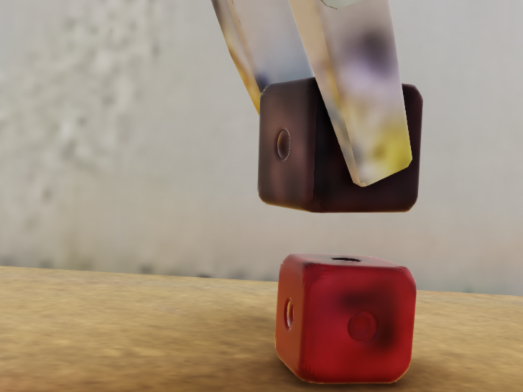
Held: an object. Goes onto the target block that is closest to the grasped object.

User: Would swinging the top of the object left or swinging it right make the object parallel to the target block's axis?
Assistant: right

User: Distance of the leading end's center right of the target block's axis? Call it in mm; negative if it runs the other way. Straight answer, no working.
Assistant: -4.5

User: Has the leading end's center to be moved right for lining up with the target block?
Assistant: yes

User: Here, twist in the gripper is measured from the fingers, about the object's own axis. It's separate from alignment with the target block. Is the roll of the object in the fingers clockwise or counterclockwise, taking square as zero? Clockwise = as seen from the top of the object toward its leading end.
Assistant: counterclockwise

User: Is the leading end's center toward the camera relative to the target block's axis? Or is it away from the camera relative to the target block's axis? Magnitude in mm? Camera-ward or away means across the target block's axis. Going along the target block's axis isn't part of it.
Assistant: Hard to tell from this view: probably between 9.0 mm toward and 3.0 mm away. I'd look again from closer, or from another side.

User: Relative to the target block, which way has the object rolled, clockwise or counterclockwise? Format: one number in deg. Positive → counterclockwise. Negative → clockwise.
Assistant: +12

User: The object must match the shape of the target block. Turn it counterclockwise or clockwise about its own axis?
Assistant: clockwise

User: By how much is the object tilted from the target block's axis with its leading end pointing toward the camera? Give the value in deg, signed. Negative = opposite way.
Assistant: -2

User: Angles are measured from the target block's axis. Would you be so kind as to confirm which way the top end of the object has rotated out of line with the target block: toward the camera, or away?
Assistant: Toward
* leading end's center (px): x=334, y=208
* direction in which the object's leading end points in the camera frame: [-0.03, 1.00, 0.09]

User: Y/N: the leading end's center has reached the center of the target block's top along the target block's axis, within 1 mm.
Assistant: no
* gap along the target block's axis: 15.0 mm
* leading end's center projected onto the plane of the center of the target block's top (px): x=330, y=259
